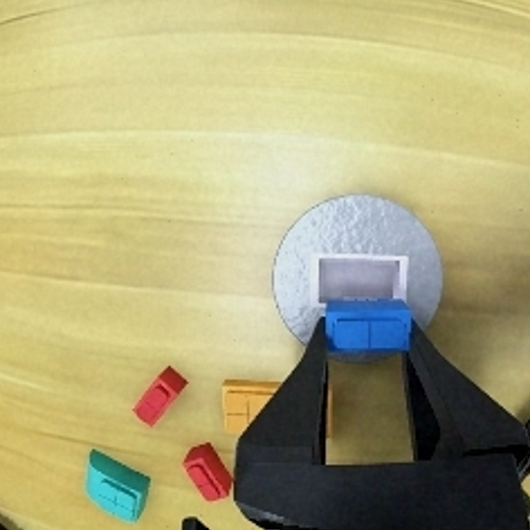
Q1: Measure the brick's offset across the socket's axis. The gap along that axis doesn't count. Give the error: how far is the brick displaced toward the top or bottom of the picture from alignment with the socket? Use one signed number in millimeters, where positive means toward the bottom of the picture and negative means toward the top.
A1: +12 mm
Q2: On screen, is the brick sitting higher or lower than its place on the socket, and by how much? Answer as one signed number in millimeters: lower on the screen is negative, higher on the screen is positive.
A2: -12 mm
